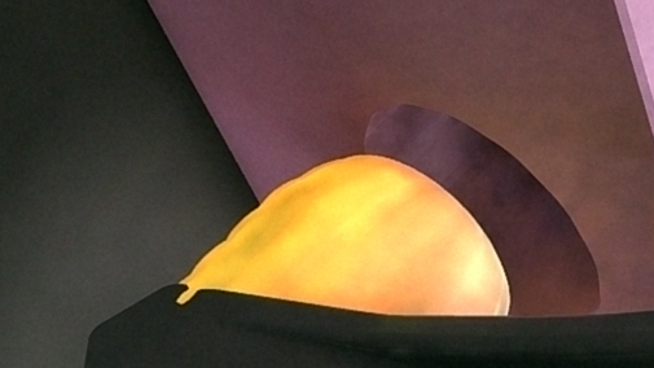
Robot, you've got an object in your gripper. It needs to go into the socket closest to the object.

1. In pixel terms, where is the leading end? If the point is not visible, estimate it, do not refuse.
x=454, y=204
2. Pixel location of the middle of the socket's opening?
x=475, y=221
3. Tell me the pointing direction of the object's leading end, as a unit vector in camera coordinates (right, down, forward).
[0.69, -0.67, 0.26]
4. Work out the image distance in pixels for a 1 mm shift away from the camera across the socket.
3.5
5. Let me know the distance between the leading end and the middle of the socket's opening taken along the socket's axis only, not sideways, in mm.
2
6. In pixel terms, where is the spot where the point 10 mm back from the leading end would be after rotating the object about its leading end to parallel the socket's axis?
x=402, y=258
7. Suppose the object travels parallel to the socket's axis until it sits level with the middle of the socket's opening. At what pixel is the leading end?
x=464, y=194
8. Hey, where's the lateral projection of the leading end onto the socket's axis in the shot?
x=465, y=231
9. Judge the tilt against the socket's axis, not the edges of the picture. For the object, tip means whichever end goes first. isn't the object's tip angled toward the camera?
yes
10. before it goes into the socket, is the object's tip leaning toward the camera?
yes
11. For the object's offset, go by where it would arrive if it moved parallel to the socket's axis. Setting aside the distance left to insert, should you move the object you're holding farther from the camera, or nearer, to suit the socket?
Farther
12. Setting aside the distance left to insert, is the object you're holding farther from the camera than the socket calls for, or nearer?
Nearer
